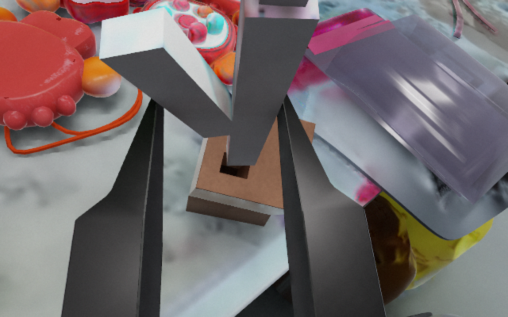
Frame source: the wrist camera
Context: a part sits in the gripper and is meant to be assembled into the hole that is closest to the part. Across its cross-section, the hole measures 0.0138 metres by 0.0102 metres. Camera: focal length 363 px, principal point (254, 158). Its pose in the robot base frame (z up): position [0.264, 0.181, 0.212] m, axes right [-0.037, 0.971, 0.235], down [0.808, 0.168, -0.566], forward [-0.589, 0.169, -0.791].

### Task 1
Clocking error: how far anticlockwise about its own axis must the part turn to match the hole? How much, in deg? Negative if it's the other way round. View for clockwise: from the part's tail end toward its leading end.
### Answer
-14

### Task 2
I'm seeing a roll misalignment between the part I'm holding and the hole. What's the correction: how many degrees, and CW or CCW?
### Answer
14° CW

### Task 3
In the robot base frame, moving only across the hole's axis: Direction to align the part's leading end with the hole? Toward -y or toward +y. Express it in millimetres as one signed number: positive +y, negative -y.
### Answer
4

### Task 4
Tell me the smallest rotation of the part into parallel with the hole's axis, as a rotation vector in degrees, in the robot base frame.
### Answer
[-7, 4, 3]

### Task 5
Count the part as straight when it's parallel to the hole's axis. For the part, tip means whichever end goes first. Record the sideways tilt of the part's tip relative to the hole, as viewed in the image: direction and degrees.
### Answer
Right, 7°

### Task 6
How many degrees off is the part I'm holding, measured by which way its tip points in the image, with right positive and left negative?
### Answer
7°

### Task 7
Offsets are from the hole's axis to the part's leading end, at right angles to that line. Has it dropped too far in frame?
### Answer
Yes

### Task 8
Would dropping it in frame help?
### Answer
No

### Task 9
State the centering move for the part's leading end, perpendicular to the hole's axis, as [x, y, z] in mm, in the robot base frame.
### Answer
[-1.6, 3.9, 0.6]

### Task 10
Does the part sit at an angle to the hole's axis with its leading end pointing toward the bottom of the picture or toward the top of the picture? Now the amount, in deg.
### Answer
down, 5 deg
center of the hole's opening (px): (235, 165)
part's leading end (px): (240, 155)
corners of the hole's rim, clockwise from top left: (224, 151), (251, 159), (247, 179), (219, 172)
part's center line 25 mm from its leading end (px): (247, 135)
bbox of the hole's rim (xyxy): [219, 151, 251, 179]
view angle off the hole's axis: 14 deg
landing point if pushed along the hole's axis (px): (227, 167)
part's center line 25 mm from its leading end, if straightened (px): (256, 142)
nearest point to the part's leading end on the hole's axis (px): (250, 153)
